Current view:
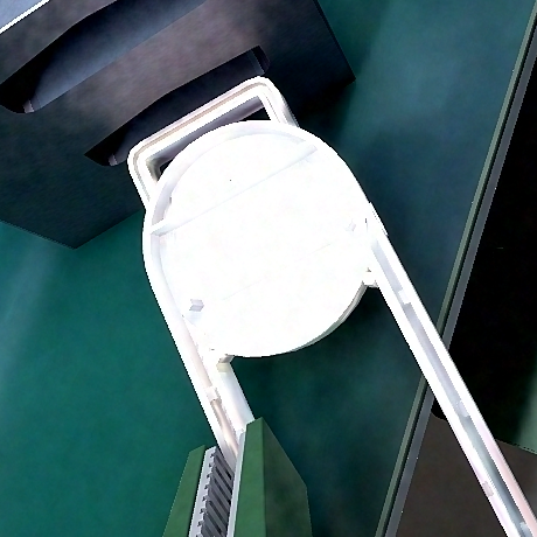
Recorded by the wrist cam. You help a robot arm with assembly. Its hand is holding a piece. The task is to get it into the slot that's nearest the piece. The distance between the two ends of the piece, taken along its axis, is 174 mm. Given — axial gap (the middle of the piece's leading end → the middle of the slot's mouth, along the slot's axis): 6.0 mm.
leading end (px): (199, 116)
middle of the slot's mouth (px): (177, 108)
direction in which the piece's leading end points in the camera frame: [-0.42, -0.87, 0.27]
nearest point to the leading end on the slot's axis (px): (184, 124)
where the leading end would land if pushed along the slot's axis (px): (191, 100)
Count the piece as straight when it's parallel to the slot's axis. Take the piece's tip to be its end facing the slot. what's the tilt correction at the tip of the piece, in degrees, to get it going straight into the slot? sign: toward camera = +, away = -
-7.6°
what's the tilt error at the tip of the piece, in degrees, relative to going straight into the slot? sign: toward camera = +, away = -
+7.6°
